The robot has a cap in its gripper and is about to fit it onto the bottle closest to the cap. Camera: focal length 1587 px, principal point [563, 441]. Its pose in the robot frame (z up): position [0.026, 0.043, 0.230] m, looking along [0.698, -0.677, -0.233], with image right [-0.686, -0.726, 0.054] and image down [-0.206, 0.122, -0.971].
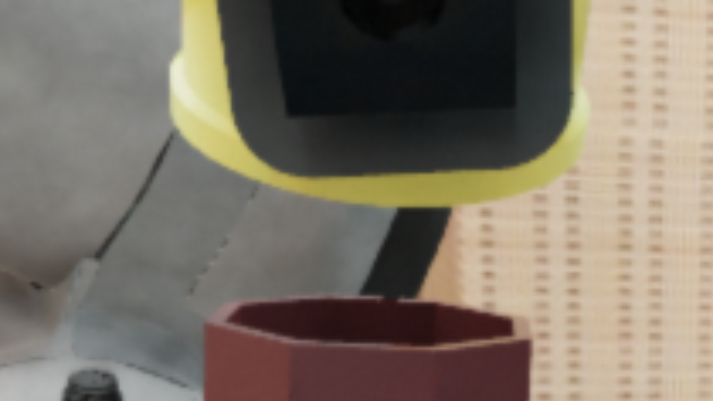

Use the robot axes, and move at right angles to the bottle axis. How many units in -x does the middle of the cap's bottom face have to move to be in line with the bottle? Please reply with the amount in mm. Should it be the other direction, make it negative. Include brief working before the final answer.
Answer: Move right ≈ 0.0 mm, along [-0.60, -0.80, 0.00]
Move away from the camera ≈ 0.7 mm, along [0.80, -0.60, 0.00]
x: 0.0 × -0.6 + 0.7 × 0.8 = 0.6 mm
=> -0.6
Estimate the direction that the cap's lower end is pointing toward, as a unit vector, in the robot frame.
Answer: [0.30, -0.19, -0.93]
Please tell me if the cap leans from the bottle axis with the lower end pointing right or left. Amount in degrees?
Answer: Left, 2 degrees
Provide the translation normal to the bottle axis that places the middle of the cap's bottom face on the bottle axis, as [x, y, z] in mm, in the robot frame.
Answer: [0.6, -0.4, 0.0]
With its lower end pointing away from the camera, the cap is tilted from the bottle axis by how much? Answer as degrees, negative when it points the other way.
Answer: 21
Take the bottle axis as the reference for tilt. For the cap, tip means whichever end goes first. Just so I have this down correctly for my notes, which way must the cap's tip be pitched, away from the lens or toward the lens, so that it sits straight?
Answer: Toward
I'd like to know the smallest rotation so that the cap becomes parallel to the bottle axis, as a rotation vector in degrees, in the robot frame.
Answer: [11, 18, 0]
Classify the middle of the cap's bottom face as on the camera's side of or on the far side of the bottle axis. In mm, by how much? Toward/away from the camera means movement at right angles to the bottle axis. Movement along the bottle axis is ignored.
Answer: Camera's side, 0.7 mm
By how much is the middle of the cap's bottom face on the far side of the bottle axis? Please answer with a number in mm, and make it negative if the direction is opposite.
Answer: -0.7
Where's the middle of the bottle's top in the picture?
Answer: [375, 318]
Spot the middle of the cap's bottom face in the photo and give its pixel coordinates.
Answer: [380, 120]
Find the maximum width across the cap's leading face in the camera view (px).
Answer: 414 px
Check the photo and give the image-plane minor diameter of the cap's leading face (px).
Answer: 169 px
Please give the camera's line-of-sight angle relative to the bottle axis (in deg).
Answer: 81 degrees
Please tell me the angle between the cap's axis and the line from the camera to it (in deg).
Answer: 67 degrees
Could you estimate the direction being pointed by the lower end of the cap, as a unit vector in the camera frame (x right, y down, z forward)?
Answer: [-0.12, 0.82, 0.56]
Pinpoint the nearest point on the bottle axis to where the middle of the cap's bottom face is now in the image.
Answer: [380, 120]
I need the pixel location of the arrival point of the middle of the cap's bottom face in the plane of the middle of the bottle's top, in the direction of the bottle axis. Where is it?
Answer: [375, 320]
